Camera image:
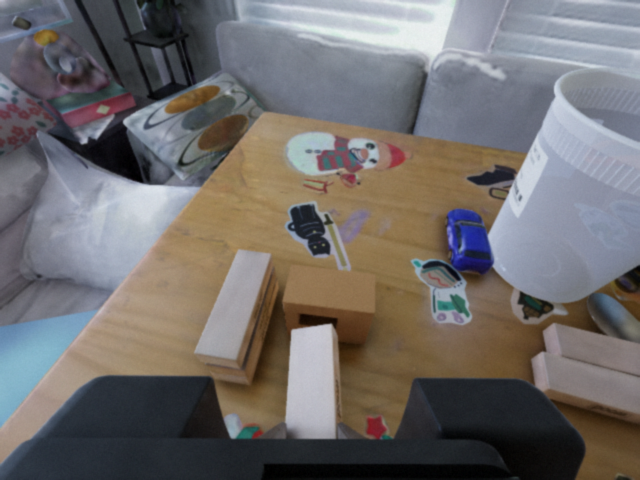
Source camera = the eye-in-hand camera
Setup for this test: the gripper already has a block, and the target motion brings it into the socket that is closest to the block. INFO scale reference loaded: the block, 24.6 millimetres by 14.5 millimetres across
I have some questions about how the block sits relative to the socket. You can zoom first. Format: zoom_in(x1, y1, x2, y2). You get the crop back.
zoom_in(170, 250, 400, 480)
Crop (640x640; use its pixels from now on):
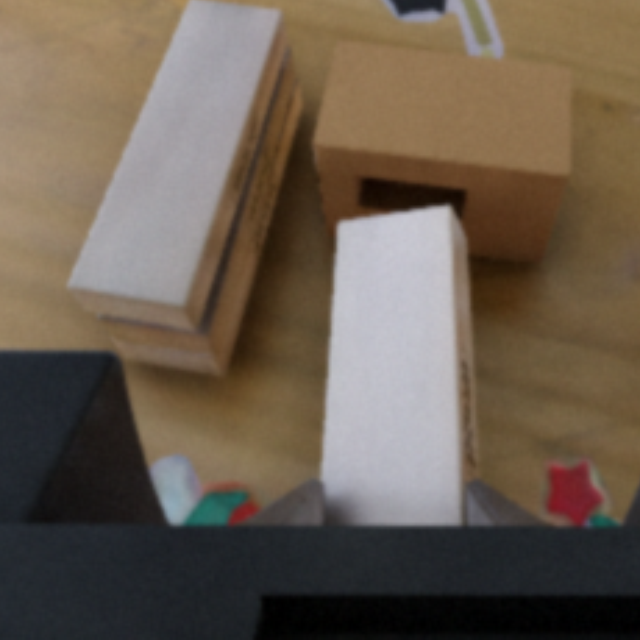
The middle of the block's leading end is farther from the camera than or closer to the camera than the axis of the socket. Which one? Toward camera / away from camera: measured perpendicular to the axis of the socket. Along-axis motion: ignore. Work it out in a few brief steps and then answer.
Leading end at [403, 228], socket at [410, 198]
Gap along the axis ≈ 13.9 mm
Pushed straight in, it lands at [411, 169]
Its miss has a component of 28.5 px closer to the camera
Scale that way ≈ 2.03 px/mm
Offset = 28.5 / 2.03 = 14.0 mm
Final answer: closer
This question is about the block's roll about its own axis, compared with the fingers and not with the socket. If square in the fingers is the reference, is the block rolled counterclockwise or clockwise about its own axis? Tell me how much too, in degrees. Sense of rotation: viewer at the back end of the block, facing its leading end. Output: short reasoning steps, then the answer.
Across its leading end, its midline runs from [348, 237] to [459, 220]
Square in the fingers, that would run from [345, 228] to [461, 229]
So it's rolled about 17° counterclockwise
Final answer: counterclockwise, 17°
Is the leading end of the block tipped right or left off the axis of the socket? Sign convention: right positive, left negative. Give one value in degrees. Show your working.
Leading end at [403, 228]
50 mm back along its center line: [401, 495]
If it were straight, that would be at [363, 499]
The difference has a component of 37.0 px right
At about 5.82 px/mm, that's 37.0 / 5.82 = 6.4 mm
Its back end leans asin(6.4 / 50) = 7° that way, so its leading end points left
Final answer: -7
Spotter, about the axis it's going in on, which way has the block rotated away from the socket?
Counterclockwise
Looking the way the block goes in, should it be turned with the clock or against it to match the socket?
With it
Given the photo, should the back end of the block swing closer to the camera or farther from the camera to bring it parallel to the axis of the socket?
farther
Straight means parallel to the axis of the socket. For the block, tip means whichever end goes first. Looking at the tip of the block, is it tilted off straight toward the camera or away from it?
Away
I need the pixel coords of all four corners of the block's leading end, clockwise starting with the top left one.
[337, 220], [451, 202], [467, 237], [358, 253]
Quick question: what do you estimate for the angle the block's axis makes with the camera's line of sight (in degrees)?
60°
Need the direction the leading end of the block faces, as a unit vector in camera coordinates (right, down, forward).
[-0.01, -0.69, 0.72]
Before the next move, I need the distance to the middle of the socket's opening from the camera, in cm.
20.9 cm
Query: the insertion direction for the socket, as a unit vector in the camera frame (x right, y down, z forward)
[0.13, -0.75, 0.65]
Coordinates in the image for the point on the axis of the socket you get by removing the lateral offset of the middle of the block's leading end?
[402, 255]
